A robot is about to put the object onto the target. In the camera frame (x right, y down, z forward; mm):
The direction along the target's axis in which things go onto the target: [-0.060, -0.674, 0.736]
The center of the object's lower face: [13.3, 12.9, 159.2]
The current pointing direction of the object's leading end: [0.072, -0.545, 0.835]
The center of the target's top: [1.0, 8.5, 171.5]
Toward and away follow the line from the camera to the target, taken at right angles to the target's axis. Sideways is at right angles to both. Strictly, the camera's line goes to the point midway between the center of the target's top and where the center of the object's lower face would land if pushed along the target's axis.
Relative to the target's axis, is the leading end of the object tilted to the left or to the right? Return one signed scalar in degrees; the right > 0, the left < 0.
6

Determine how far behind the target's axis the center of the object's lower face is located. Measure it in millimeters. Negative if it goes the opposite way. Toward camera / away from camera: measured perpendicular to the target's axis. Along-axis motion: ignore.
-3.6

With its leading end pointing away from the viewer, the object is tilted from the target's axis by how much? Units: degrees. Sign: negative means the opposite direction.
10

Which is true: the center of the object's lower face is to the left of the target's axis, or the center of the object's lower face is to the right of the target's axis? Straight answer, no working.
Right
